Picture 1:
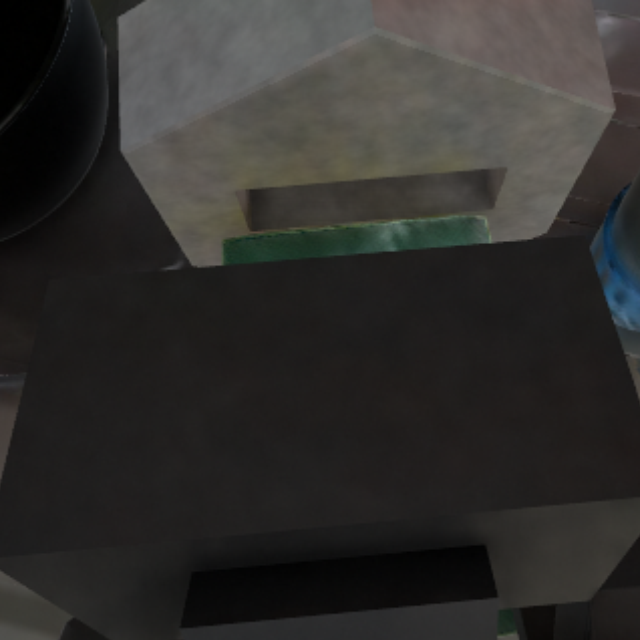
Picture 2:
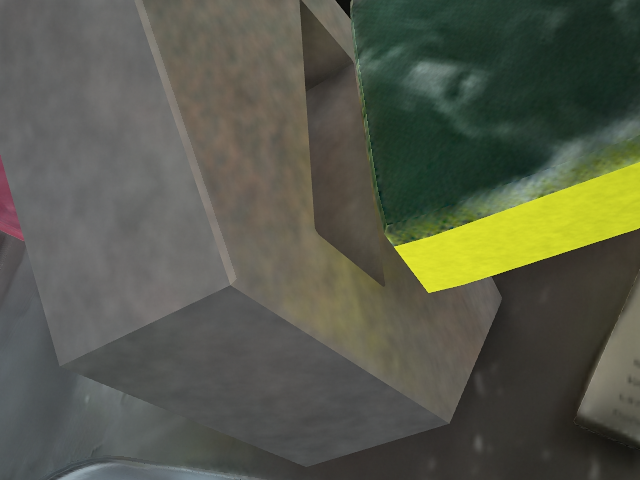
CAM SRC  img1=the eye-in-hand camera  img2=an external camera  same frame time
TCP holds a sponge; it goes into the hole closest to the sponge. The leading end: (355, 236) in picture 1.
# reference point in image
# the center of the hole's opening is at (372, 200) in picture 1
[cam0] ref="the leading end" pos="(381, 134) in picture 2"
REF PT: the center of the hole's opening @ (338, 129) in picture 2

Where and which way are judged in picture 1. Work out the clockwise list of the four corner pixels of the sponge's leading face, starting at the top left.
(220, 234), (486, 210), (471, 238), (234, 259)
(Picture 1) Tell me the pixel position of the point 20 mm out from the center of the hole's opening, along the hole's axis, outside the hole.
(380, 263)
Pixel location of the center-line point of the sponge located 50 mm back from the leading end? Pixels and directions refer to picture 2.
(610, 38)
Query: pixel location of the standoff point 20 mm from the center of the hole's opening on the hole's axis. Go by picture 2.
(413, 88)
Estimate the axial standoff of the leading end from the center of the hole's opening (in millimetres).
9.8 mm
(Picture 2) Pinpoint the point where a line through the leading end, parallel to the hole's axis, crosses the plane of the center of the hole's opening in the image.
(345, 153)
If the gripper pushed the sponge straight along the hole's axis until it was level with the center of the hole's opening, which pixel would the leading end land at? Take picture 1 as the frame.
(351, 205)
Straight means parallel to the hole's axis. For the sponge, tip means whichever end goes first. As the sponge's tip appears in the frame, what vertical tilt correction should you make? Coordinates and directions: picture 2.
Tip tilted down
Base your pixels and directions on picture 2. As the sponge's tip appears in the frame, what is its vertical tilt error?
Tip tilted up
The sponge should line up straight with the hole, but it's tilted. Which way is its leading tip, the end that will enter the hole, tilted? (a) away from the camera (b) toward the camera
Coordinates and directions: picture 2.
b
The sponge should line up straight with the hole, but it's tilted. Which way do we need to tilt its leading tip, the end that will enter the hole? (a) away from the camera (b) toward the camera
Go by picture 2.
a
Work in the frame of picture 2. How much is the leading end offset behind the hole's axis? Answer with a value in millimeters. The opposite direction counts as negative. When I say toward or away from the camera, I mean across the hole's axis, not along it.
-3.4
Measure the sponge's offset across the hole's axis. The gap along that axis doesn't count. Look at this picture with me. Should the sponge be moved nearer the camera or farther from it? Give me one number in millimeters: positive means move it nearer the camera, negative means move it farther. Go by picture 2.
-3.4 mm
